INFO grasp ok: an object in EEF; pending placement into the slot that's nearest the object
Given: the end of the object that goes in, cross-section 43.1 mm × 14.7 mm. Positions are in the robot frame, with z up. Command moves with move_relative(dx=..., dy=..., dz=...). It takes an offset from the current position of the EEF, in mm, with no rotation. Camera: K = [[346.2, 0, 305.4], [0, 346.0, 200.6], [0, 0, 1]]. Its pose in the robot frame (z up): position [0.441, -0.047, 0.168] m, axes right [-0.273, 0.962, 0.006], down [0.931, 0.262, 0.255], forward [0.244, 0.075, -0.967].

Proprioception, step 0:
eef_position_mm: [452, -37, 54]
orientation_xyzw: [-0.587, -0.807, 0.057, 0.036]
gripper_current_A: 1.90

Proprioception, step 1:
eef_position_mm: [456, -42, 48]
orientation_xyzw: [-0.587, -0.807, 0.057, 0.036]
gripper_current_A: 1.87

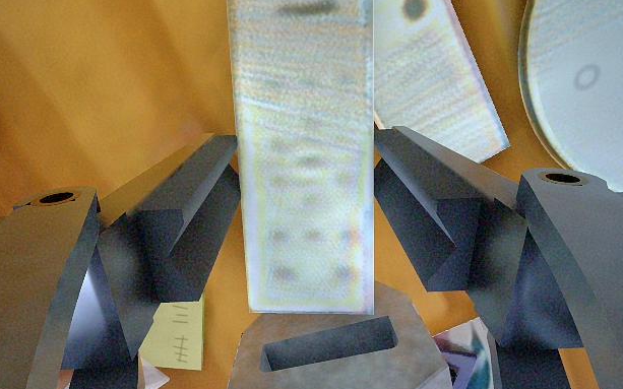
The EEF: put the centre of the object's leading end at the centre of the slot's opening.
move_relative(dx=5, dy=6, dz=12)
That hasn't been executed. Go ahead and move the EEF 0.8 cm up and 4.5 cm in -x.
move_relative(dx=-45, dy=0, dz=8)
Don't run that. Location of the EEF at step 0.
[452, -37, 54]
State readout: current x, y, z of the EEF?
[456, -42, 48]
